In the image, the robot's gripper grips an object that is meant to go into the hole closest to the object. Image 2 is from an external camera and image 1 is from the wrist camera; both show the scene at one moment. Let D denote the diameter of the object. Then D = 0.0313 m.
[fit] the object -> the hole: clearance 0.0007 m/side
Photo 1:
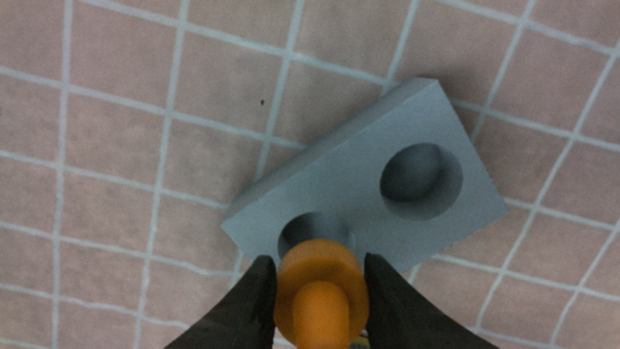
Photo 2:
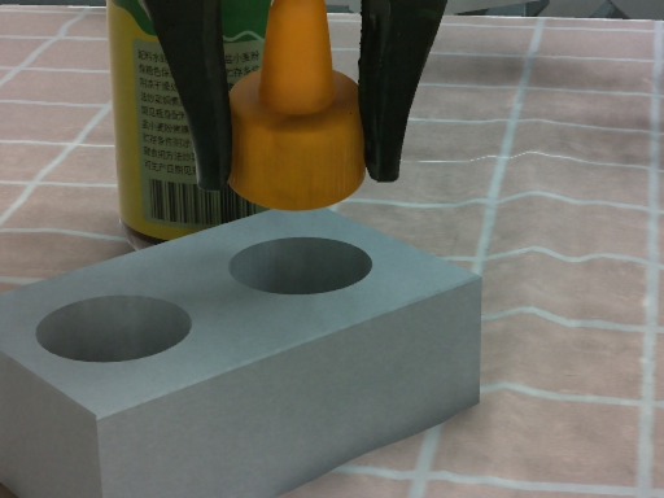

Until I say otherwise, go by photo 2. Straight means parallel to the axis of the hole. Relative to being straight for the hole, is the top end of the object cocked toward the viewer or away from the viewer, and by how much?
Toward the viewer, 13°
